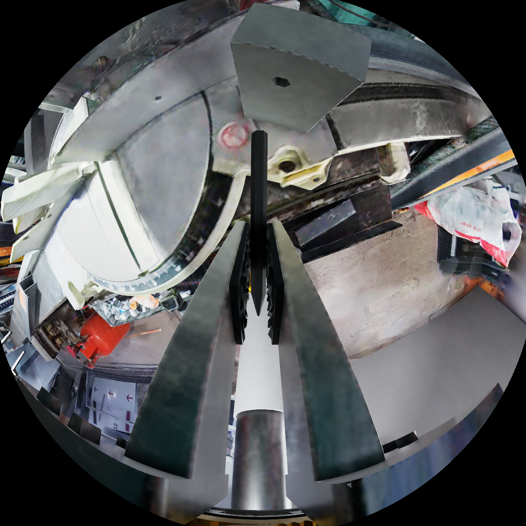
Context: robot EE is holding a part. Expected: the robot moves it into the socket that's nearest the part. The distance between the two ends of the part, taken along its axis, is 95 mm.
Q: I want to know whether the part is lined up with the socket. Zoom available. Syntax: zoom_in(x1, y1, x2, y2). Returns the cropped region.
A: zoom_in(160, 30, 320, 190)
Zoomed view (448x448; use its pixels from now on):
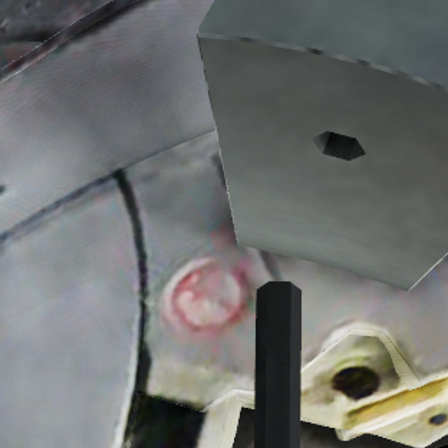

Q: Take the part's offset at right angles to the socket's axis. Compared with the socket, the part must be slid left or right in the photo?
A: Right

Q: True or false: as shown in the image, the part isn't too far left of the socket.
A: False

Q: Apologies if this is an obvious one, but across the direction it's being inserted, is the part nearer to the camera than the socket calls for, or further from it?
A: further

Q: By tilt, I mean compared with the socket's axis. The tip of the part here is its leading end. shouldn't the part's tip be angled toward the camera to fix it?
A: yes

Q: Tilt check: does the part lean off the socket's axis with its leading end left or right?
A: left

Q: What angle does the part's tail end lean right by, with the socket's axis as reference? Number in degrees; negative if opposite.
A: +14
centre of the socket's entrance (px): [338, 146]
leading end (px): [279, 288]
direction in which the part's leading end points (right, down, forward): [0.01, -0.96, -0.27]
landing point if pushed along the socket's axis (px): [325, 148]
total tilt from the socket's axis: 17°
